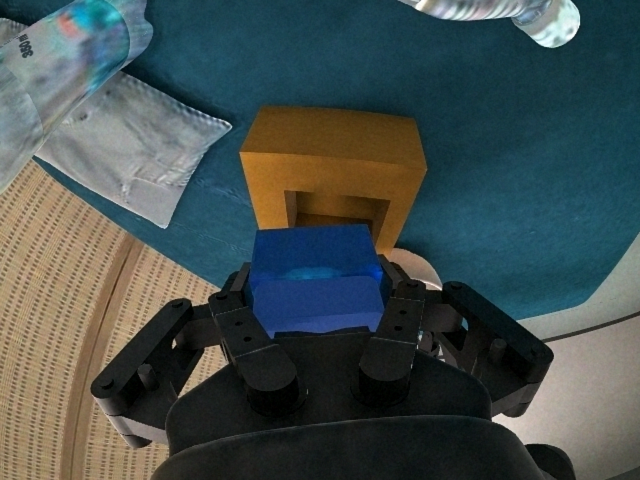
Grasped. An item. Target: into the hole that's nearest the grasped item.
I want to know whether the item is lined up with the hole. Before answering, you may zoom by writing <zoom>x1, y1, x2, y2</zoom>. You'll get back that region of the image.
<zoom>250, 130, 490, 370</zoom>
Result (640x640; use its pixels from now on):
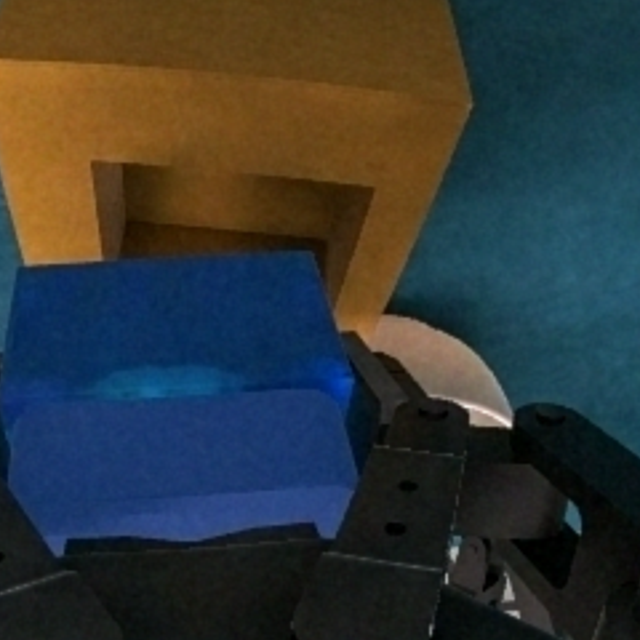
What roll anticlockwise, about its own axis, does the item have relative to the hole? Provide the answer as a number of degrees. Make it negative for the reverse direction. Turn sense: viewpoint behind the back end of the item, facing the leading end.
2
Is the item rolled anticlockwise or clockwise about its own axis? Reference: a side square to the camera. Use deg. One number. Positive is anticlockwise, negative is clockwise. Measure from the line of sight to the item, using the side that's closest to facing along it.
-1
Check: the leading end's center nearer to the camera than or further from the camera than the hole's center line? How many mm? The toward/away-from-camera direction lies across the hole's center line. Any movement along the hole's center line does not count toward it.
4.9 mm nearer
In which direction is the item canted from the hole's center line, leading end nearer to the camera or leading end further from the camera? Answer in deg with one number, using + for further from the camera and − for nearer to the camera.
19
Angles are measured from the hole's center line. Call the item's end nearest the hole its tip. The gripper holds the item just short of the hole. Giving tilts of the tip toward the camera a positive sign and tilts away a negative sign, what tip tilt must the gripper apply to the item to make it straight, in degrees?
+19°
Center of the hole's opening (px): [225, 256]
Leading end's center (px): [169, 365]
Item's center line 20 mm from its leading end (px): [174, 431]
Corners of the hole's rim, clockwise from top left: [90, 159], [376, 187], [326, 330], [109, 309]
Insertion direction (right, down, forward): [0.10, -0.84, 0.53]
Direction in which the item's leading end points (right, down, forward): [-0.07, -0.64, 0.77]
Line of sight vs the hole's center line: 55 deg
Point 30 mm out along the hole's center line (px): [215, 356]
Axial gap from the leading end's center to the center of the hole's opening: 36.4 mm
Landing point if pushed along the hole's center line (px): [185, 240]
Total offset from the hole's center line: 11.8 mm
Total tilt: 21 deg
